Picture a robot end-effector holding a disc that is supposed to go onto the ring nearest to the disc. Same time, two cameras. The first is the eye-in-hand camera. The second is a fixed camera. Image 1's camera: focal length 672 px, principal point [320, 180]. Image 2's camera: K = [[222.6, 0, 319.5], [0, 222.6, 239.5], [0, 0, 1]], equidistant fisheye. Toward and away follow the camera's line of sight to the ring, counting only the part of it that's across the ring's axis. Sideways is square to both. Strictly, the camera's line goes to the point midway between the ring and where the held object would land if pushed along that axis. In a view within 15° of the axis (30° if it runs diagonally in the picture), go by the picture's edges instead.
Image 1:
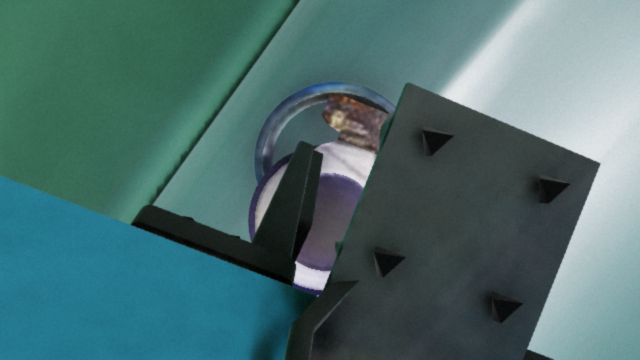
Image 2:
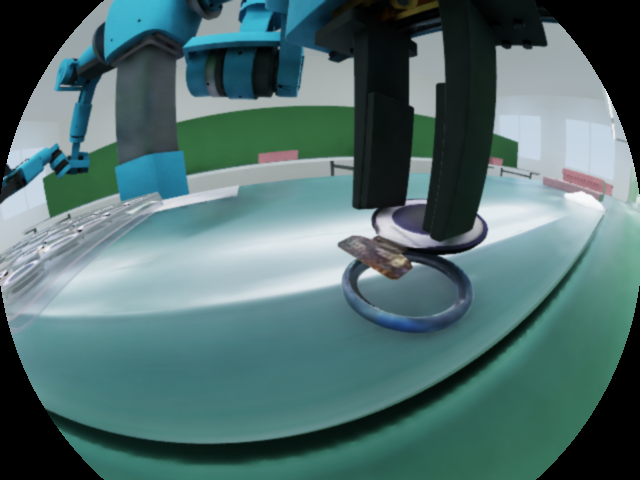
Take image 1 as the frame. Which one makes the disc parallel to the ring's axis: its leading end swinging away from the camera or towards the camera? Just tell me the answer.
towards

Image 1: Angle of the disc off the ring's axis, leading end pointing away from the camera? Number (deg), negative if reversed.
+7

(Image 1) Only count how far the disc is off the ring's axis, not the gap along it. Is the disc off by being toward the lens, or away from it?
Away from the lens, 4.1 mm.

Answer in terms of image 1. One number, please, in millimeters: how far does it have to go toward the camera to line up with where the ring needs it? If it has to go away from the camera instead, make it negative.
+4.1 mm
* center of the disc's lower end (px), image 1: [335, 198]
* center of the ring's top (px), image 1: [336, 165]
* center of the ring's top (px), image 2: [409, 275]
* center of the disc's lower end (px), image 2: [419, 230]
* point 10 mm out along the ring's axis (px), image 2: [413, 250]
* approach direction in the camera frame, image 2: [0.05, 0.92, 0.38]
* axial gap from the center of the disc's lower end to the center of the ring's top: 15.8 mm
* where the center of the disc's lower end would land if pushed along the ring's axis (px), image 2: [413, 270]
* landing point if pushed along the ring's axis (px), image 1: [334, 178]

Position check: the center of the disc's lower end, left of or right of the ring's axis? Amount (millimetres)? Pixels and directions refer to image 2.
right, 1.3 mm

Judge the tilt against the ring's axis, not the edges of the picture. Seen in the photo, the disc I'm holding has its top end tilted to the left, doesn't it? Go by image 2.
Yes

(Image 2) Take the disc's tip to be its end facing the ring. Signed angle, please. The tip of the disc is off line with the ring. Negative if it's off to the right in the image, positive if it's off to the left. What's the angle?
-2°
